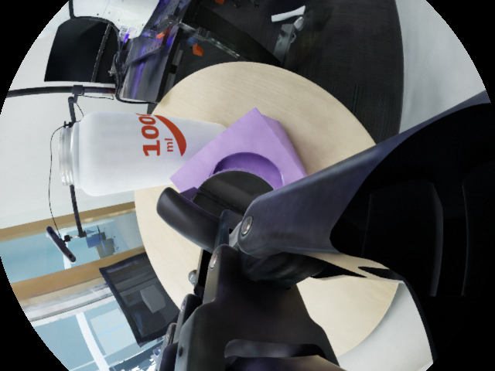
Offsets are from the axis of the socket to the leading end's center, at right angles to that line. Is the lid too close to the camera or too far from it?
Too far
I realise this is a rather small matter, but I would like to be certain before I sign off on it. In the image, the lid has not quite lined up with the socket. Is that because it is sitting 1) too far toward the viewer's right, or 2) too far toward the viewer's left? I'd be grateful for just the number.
2
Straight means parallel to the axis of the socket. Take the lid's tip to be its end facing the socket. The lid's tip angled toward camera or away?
away
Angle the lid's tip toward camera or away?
toward
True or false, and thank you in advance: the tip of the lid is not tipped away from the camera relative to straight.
False
